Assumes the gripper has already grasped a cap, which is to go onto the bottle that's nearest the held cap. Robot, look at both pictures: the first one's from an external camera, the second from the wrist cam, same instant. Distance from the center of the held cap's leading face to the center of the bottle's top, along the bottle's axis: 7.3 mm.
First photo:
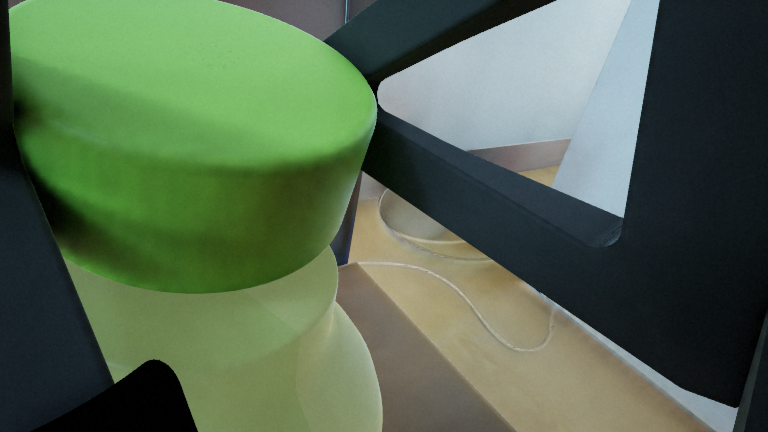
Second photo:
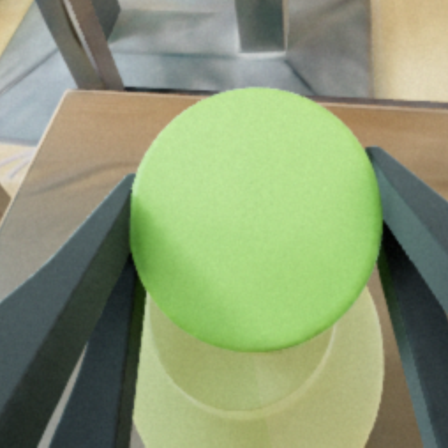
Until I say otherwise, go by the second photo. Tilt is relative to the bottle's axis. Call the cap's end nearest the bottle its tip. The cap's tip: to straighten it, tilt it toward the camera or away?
Toward, by 10.9°.

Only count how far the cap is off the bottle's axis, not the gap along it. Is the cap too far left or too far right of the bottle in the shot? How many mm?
Right, 6.9 mm

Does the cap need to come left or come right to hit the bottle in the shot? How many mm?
Left, 6.9 mm

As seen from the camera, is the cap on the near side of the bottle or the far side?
far

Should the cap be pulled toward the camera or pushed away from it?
pulled
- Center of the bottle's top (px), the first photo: (205, 261)
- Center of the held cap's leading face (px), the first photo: (203, 181)
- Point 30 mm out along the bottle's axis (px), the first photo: (198, 63)
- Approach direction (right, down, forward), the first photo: [-0.18, 0.84, 0.52]
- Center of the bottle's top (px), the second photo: (240, 293)
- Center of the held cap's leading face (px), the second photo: (259, 227)
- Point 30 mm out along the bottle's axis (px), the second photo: (225, 237)
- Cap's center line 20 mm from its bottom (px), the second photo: (253, 203)
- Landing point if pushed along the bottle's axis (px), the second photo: (261, 240)
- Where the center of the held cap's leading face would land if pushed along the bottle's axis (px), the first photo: (204, 217)
